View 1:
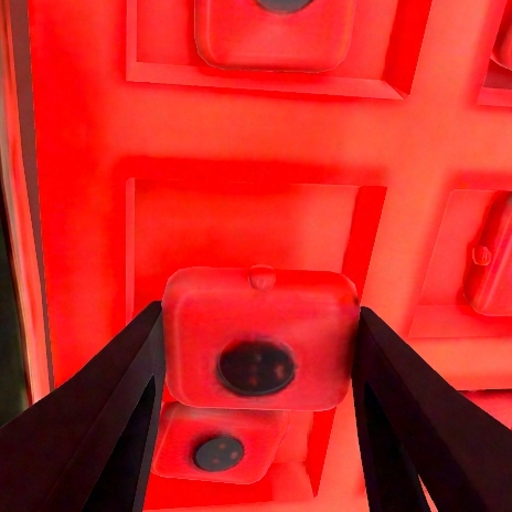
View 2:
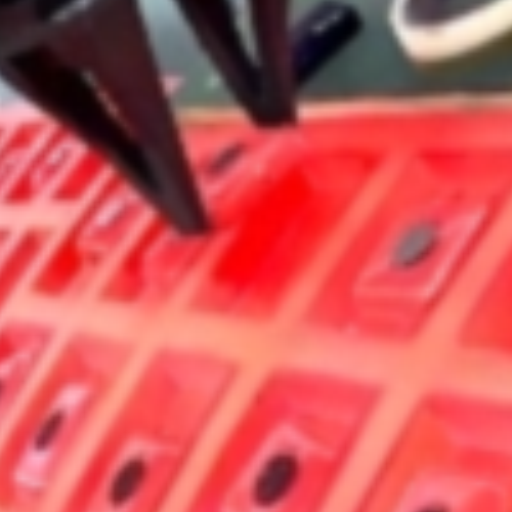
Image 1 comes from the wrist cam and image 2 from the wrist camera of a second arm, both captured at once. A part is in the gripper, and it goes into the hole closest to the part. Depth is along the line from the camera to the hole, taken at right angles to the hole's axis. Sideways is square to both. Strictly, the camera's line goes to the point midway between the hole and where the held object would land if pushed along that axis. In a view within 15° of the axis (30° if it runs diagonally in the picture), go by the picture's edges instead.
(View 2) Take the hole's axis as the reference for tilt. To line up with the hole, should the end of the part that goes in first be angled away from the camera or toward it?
away
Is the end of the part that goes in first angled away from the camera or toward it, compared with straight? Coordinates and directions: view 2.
toward
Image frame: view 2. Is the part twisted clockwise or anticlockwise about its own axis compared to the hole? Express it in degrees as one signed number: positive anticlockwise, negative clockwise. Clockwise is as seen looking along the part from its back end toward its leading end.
5
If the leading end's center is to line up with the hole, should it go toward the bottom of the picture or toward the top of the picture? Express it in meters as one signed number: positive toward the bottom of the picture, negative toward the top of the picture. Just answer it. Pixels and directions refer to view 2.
-0.0022
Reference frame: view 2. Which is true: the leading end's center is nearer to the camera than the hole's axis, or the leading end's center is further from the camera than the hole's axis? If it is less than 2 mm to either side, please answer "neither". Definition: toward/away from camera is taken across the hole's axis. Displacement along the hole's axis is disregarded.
further
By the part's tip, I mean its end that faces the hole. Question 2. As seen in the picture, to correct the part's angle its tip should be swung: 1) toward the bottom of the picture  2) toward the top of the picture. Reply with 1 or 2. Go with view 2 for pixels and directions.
2
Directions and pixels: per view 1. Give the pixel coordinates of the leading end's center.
(259, 328)
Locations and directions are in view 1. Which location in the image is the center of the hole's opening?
(252, 267)
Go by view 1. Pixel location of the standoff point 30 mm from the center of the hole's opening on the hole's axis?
(272, 361)
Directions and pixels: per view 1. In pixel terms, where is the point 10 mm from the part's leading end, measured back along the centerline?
(259, 363)
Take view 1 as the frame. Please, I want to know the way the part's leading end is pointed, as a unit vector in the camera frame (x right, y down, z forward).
[0.02, -0.41, 0.91]
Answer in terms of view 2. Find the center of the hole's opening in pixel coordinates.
(277, 233)
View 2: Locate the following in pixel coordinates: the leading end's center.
(240, 193)
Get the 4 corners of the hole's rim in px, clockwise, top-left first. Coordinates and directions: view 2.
(294, 158), (376, 157), (261, 321), (185, 310)
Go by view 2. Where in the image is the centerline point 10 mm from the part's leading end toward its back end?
(225, 162)
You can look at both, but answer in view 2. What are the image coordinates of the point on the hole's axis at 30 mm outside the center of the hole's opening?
(222, 152)
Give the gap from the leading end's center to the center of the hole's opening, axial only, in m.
0.0154
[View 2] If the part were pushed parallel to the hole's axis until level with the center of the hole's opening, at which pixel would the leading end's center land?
(269, 233)
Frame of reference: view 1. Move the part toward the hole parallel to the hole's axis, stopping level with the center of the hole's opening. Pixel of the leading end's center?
(250, 284)
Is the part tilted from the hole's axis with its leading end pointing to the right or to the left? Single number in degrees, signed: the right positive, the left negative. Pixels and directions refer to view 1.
9
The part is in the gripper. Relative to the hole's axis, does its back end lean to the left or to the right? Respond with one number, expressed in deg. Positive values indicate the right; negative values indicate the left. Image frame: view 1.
-9
